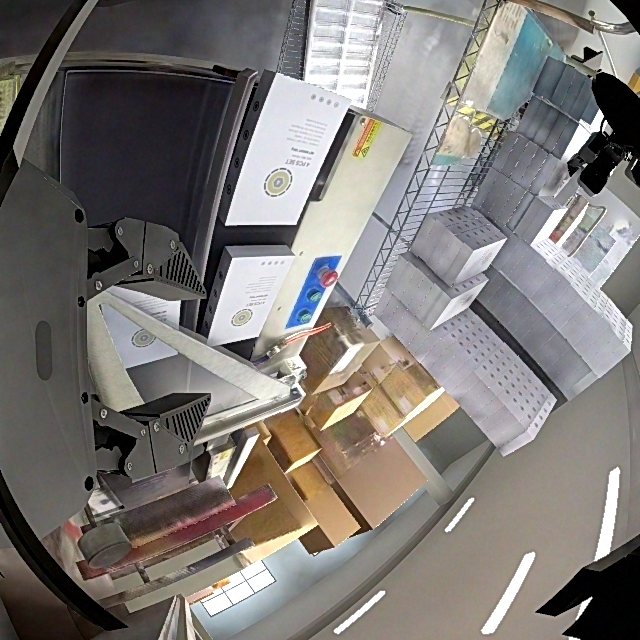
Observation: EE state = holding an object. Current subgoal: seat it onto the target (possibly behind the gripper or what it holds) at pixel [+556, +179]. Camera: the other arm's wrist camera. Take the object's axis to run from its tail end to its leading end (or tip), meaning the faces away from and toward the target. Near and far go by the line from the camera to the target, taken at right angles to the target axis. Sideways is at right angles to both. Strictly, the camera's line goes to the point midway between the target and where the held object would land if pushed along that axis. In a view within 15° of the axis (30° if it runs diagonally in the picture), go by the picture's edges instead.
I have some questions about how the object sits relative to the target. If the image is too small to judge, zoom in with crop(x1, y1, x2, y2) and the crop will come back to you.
crop(500, 120, 600, 220)
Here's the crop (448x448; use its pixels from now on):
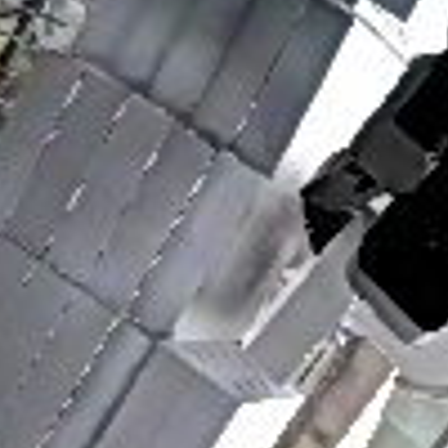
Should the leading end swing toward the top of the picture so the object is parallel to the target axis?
no
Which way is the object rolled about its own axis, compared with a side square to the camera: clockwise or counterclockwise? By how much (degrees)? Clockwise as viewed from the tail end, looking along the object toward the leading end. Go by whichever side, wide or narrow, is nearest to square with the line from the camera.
2° clockwise
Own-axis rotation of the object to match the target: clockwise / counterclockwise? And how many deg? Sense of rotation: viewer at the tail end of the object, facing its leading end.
7° counterclockwise
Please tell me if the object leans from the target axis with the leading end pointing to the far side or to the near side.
near side
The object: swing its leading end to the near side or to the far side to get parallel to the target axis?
far side
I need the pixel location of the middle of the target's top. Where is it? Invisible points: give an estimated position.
(251,267)
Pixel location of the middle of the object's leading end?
(298,276)
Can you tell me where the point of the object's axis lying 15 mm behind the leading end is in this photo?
(317,294)
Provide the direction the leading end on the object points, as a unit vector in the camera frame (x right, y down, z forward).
[-0.66, -0.71, 0.23]
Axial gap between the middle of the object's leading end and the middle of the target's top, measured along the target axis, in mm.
Unclear from this far: probably 16 to 114 mm. A closer look would settle it.
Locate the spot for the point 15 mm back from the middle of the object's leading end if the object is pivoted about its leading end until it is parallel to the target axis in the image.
(318,292)
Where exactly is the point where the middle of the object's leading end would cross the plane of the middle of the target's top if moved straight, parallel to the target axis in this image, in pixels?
(262,248)
